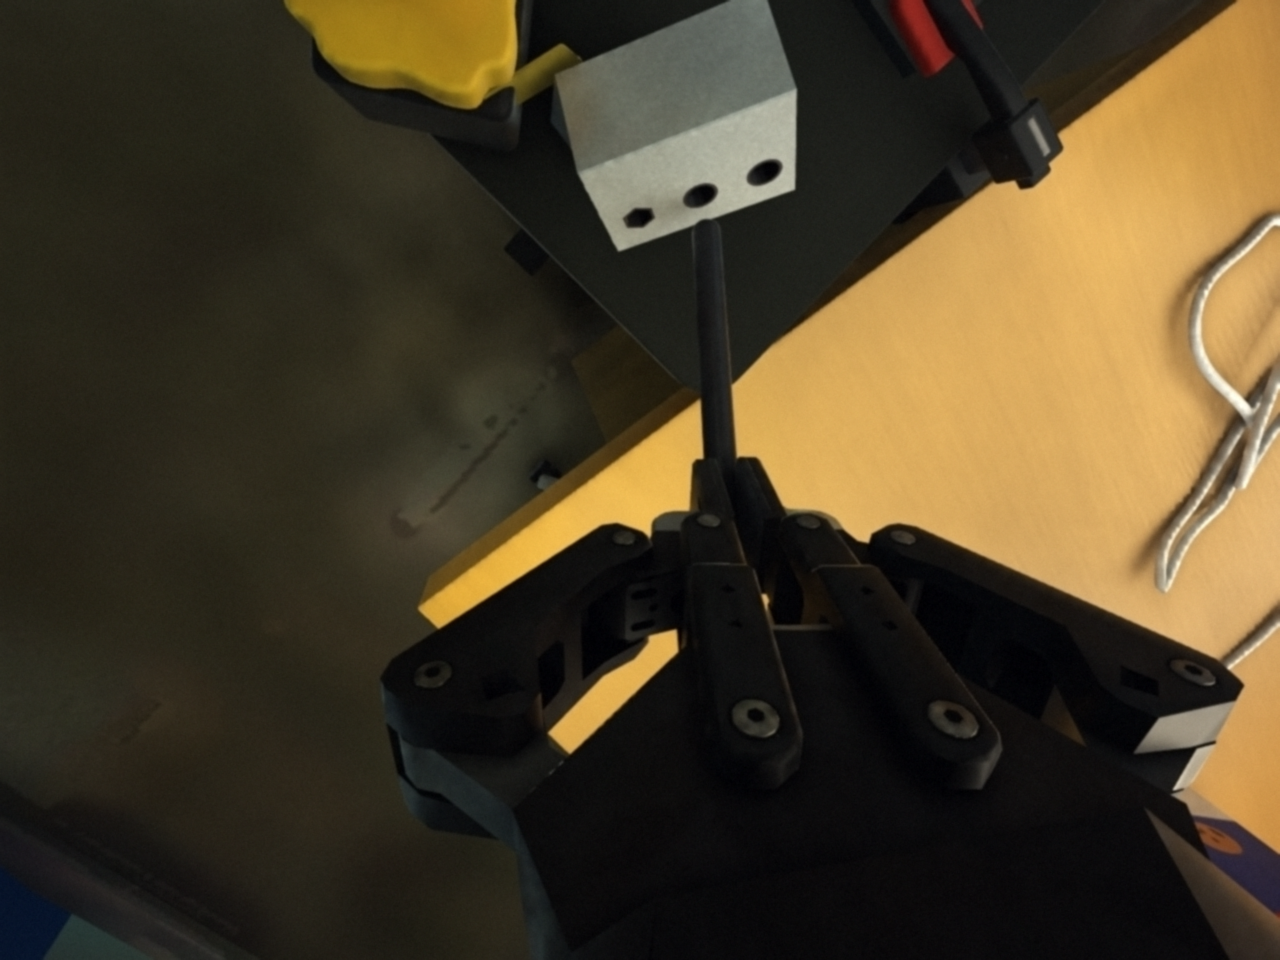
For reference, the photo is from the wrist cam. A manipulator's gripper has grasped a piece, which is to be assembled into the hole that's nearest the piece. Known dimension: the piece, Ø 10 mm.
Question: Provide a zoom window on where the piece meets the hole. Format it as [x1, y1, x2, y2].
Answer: [620, 130, 790, 300]
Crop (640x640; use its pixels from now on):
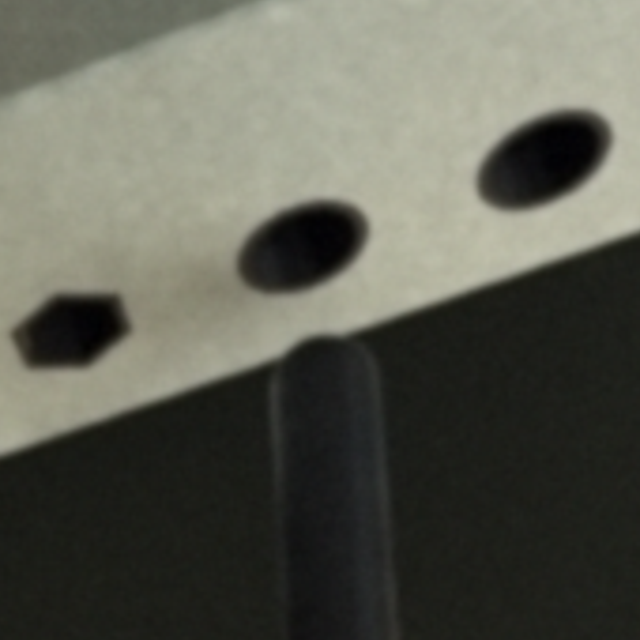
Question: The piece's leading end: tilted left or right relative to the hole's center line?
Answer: Right
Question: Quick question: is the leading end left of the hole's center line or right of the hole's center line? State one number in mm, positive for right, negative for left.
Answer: -1.0
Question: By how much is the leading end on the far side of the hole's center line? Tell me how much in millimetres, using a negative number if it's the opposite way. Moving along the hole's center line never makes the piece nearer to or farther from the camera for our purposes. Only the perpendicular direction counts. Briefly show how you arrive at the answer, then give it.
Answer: Leading end at (322, 360), hole at (303, 248)
Gap along the axis ≈ 10.6 mm
Pushed straight in, it lands at (296, 265)
Its miss has a component of 13.7 px away from the camera
Scale that way ≈ 6.55 px/mm
Offset = 13.7 / 6.55 = 2.1 mm
Answer: 2.1
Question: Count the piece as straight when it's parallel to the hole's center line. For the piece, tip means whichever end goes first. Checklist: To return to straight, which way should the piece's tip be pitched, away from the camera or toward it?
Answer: The tip should be pitched 13° toward the camera.
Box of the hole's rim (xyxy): [248, 208, 357, 286]
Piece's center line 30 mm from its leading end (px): (338, 614)
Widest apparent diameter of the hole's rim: 116 px
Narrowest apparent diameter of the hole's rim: 70 px
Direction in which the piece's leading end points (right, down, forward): [0.00, -0.92, 0.38]
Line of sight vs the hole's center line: 55°
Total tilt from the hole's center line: 16°
